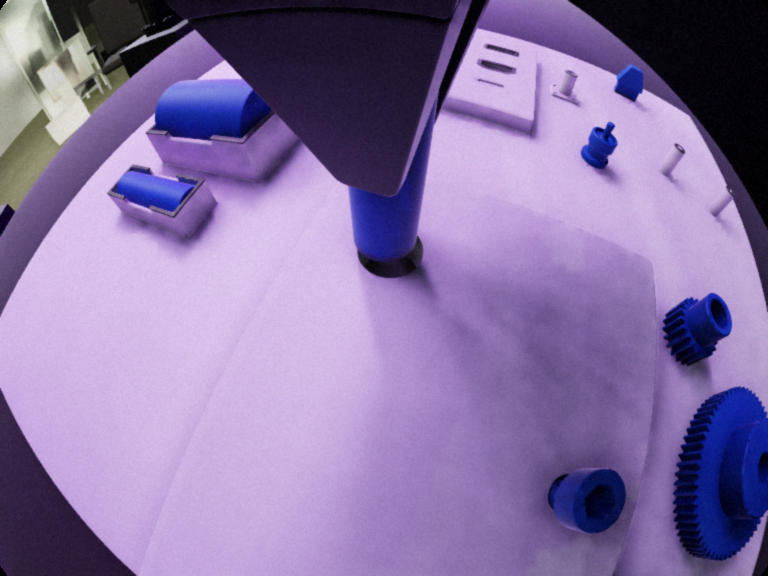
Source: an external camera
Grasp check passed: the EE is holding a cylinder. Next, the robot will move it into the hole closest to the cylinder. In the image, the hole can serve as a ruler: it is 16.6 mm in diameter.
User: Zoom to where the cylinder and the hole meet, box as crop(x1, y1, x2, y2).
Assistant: crop(320, 150, 470, 300)
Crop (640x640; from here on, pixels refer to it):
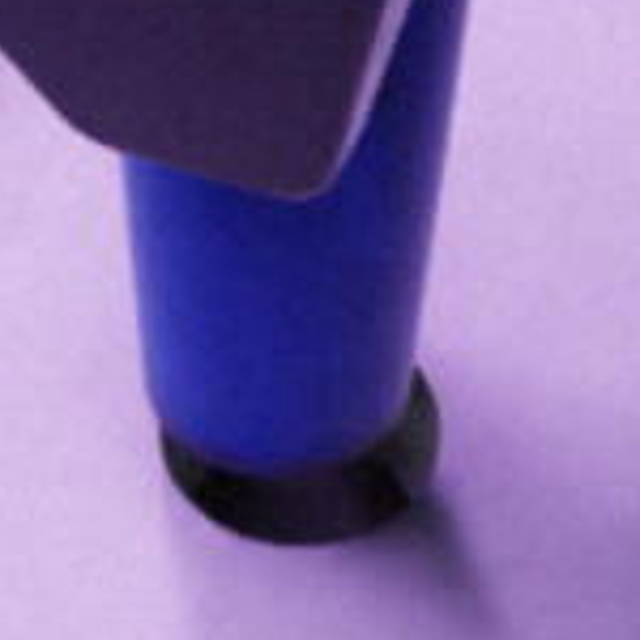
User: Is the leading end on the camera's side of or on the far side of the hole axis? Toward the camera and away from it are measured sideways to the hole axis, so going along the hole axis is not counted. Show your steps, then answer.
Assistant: Leading end at (276, 369), hole at (300, 423)
Gap along the axis ≈ 2.2 mm
Pushed straight in, it lands at (277, 390)
Its miss has a component of 33.0 px away from the camera
Scale that way ≈ 13.39 px/mm
Offset = 33.0 / 13.39 = 2.5 mm
So: Far side
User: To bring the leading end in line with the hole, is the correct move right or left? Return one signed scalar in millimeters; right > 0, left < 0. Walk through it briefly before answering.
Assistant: Leading end at (276, 369), hole at (300, 423)
Gap along the axis ≈ 2.2 mm
Pushed straight in, it lands at (277, 390)
Its miss has a component of 23.3 px left
Scale that way ≈ 16.5 px/mm
Offset = 23.3 / 16.5 = 1.4 mm
So: 1.4
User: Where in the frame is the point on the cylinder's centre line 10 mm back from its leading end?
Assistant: (279, 259)
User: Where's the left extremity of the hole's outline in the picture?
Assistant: (160, 424)
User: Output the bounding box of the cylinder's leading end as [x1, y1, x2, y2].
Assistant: [142, 268, 409, 482]
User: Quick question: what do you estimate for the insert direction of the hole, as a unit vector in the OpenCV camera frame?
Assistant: [0.01, 0.47, 0.88]
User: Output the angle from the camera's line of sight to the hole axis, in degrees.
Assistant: 35°
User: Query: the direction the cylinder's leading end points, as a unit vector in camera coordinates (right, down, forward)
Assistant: [-0.01, 0.47, 0.88]
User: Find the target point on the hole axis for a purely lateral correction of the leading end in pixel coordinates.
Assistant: (300, 402)
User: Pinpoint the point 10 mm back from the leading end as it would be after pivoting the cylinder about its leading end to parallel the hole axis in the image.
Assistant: (275, 258)
